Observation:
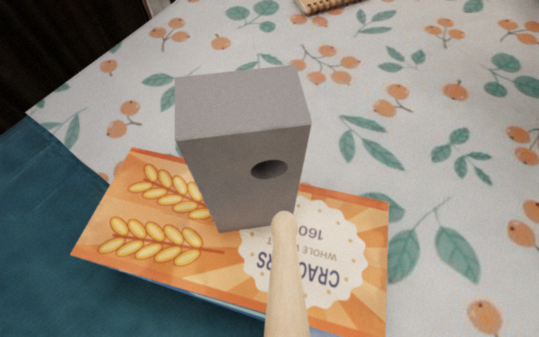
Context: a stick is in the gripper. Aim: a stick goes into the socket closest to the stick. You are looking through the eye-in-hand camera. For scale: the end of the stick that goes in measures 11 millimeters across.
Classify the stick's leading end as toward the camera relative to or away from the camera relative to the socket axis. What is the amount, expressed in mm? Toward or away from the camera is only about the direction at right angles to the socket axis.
away, 6 mm
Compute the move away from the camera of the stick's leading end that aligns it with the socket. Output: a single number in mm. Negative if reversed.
-6
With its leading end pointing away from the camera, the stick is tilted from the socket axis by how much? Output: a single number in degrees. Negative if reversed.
+16.6
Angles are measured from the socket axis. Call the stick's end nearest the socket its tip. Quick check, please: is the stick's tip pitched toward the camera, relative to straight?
No
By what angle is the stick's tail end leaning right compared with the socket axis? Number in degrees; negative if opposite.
-7.9
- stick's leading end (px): (284, 213)
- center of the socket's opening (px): (269, 170)
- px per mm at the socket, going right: 2.3
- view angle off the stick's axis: 53.3°
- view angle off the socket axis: 61.0°
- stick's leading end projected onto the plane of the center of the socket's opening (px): (276, 174)
